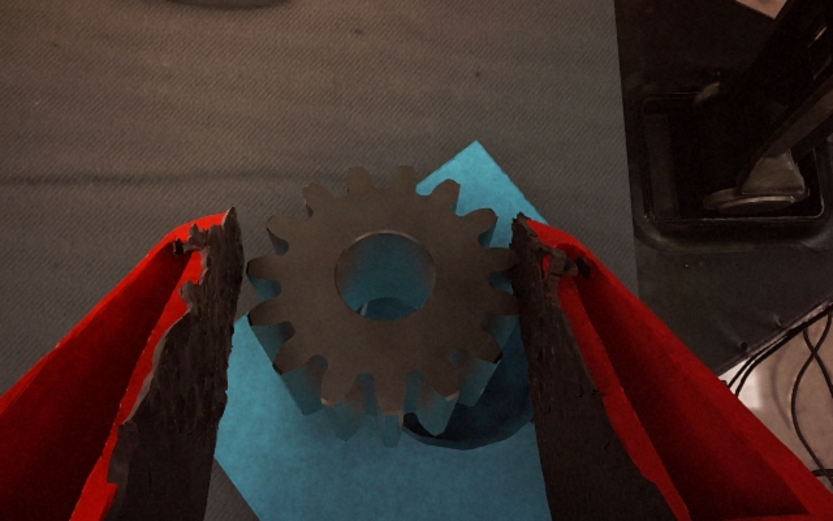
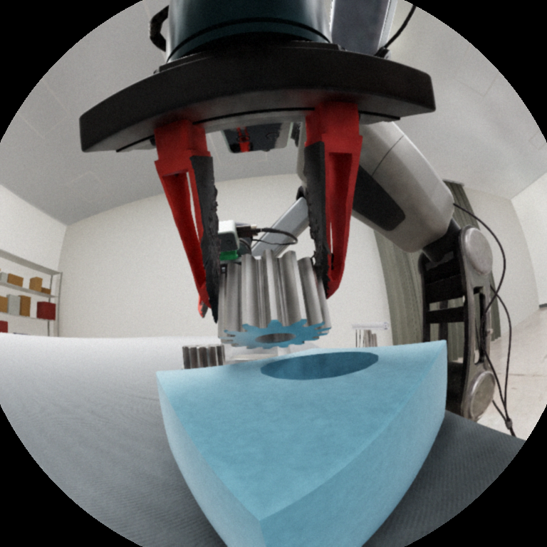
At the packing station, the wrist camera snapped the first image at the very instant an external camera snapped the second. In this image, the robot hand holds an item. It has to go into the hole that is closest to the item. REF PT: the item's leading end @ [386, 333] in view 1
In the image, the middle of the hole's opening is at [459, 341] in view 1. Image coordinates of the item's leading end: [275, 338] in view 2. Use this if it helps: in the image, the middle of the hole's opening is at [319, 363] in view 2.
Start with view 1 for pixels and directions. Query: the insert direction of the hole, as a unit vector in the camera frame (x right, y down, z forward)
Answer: [-0.06, 0.19, 0.98]

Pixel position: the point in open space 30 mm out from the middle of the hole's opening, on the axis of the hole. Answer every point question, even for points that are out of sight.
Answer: [484, 332]

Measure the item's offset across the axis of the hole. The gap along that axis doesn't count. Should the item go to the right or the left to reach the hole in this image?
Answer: The right

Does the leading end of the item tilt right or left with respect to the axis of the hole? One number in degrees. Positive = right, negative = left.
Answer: 1

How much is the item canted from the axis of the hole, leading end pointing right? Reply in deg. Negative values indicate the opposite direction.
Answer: 1

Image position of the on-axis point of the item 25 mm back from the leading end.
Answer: [385, 275]

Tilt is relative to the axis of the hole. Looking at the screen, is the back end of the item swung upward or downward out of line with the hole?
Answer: upward

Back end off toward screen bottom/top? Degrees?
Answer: Toward screen top, 17°

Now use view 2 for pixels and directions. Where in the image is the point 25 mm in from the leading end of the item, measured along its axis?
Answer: [270, 280]

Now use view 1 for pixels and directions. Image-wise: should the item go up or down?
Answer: Down

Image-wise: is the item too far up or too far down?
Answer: Too far up

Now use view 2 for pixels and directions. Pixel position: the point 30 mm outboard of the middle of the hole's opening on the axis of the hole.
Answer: [311, 284]

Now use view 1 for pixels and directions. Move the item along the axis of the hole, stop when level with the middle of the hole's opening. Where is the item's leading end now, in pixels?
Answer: [386, 336]

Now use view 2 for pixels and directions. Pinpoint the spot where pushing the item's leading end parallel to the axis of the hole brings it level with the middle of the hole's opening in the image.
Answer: [277, 367]

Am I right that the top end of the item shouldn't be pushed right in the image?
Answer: No

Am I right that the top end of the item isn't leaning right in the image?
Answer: Yes
